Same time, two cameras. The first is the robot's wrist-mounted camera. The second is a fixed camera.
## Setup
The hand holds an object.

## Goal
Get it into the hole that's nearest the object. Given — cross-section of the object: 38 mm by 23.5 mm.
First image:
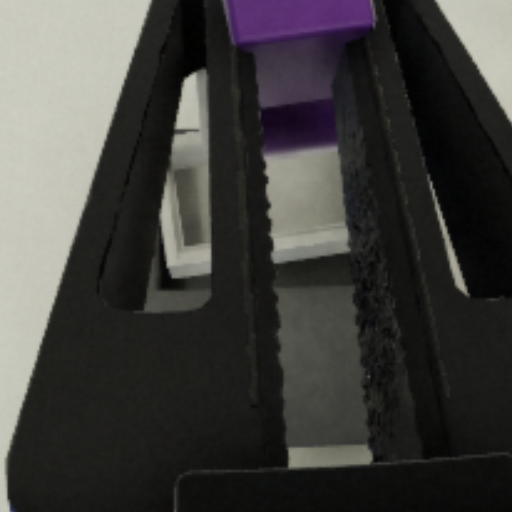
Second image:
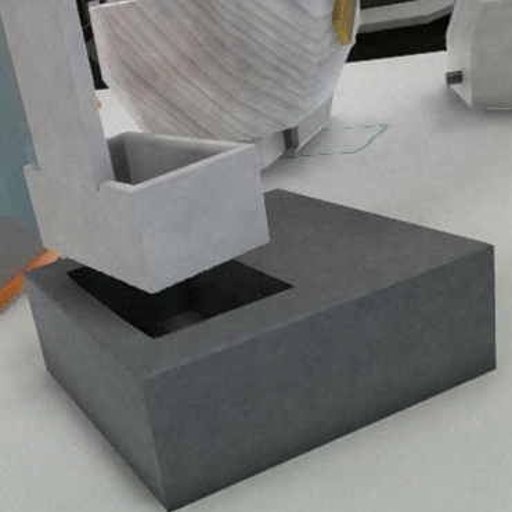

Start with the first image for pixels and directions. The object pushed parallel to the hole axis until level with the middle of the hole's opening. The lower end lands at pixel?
(262, 210)
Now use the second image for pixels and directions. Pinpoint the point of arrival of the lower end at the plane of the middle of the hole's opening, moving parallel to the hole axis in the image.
(154, 282)
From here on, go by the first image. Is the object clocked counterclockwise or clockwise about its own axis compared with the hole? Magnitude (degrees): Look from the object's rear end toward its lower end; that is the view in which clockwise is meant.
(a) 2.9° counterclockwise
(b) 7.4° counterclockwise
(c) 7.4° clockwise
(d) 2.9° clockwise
b
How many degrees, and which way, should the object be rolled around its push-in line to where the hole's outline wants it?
7.4° clockwise.
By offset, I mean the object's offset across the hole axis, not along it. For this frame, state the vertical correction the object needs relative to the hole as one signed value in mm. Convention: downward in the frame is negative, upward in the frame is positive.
-2.2 mm
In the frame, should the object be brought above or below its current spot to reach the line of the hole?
Below
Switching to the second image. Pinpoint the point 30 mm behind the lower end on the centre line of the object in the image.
(110, 71)
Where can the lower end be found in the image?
(147, 245)
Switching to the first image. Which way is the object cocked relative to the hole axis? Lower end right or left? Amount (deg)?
right, 0.4°
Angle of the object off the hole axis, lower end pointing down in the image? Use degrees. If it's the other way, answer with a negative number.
1.0
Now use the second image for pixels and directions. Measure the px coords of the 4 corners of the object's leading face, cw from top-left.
(43, 247), (143, 208), (271, 242), (151, 295)
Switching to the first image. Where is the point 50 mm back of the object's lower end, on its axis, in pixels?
(274, 135)
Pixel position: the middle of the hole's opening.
(259, 221)
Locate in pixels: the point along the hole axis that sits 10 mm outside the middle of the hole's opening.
(261, 212)
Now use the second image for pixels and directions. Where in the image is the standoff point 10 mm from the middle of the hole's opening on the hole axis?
(156, 226)
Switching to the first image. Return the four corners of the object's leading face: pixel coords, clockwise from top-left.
(154, 159), (351, 130), (373, 247), (171, 279)
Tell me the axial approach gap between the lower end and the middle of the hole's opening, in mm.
7.0 mm
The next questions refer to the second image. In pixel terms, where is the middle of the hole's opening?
(166, 279)
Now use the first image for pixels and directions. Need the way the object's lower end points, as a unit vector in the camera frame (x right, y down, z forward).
[-0.02, 0.34, 0.94]
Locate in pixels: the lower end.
(263, 204)
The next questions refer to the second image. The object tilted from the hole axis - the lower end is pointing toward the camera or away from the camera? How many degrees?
away, 0.8°
